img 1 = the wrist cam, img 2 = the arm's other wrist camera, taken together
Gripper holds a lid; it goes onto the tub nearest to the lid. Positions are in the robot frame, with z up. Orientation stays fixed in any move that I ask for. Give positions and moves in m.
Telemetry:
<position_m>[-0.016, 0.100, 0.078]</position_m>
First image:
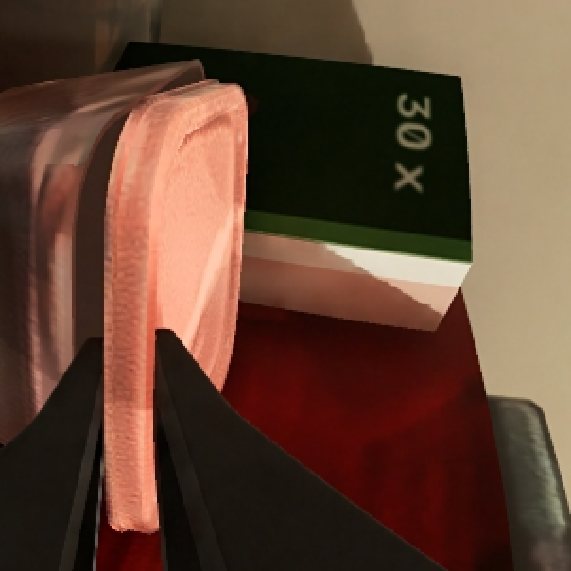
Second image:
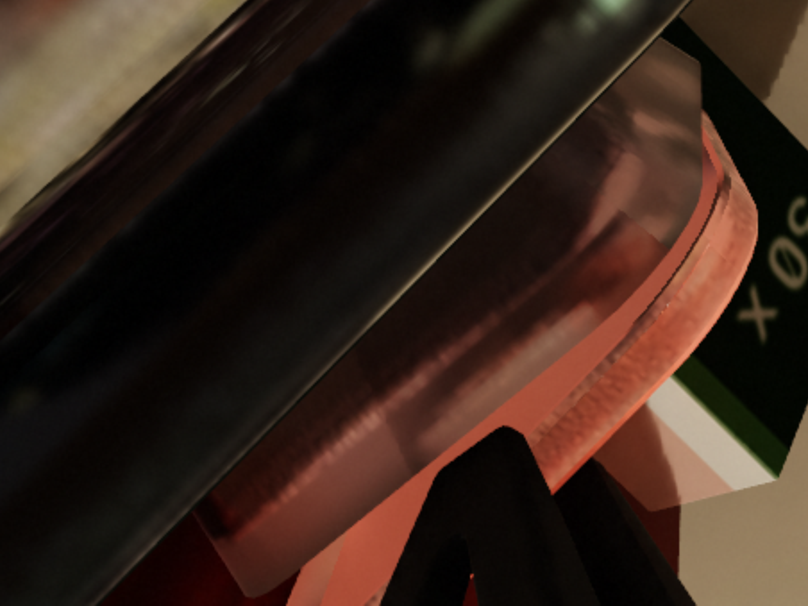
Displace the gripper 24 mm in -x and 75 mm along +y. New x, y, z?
[-0.040, 0.175, 0.078]
